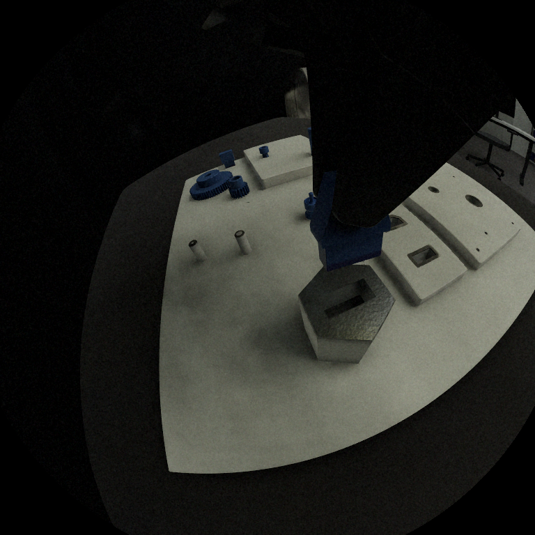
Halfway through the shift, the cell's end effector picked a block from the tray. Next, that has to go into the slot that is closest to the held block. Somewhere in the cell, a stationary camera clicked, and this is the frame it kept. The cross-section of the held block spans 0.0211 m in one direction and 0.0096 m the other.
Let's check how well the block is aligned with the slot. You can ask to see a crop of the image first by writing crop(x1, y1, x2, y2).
crop(280, 180, 440, 340)
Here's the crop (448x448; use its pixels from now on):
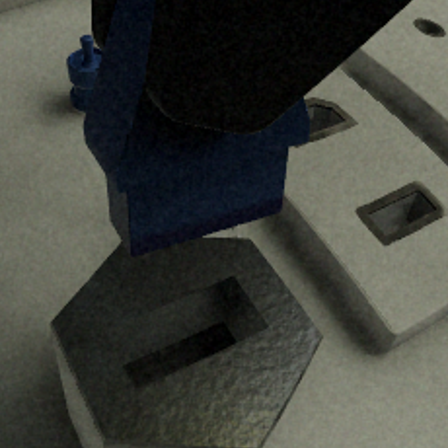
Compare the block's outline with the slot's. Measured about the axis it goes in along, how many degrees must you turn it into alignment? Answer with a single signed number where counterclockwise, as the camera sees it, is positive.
+5.2 degrees
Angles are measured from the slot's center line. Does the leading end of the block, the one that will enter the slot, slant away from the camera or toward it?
toward
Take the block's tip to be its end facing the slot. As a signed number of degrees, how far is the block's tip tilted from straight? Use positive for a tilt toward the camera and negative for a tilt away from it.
+8.4°
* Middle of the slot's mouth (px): [188, 329]
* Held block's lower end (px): [197, 215]
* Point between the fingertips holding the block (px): [181, 96]
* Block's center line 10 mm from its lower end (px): [198, 137]
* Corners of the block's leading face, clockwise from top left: [109, 220], [252, 179], [281, 211], [131, 257]
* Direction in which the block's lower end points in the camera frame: [0.23, 0.75, 0.62]
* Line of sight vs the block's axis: 51.3°
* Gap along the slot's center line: 2.38 cm
